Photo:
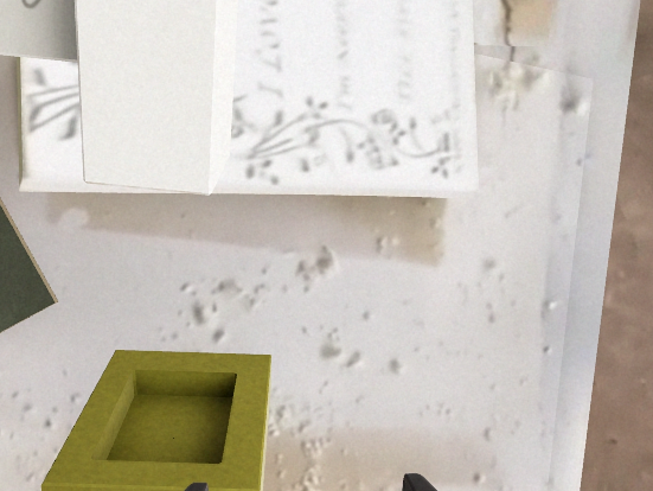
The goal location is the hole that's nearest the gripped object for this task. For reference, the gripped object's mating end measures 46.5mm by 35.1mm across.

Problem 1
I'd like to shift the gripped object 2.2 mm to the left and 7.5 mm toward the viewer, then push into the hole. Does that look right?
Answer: Not yet. Swing the gripped object's rear end 4° to the left, pivoting on its leading end. Then make that move, and guide it straight in.
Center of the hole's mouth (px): (172, 411)
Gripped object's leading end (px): (164, 168)
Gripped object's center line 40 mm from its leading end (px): (165, 28)
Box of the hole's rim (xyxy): [90, 369, 237, 464]
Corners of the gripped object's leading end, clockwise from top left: (82, 183), (127, 146), (229, 156), (211, 196)
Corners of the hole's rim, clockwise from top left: (132, 369), (237, 372), (221, 464), (90, 459)
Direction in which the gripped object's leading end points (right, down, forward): [-0.10, 0.90, 0.42]
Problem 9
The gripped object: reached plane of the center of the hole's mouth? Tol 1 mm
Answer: No
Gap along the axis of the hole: 84.3 mm
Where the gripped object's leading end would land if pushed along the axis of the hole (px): (177, 398)
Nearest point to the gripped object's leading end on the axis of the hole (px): (157, 174)
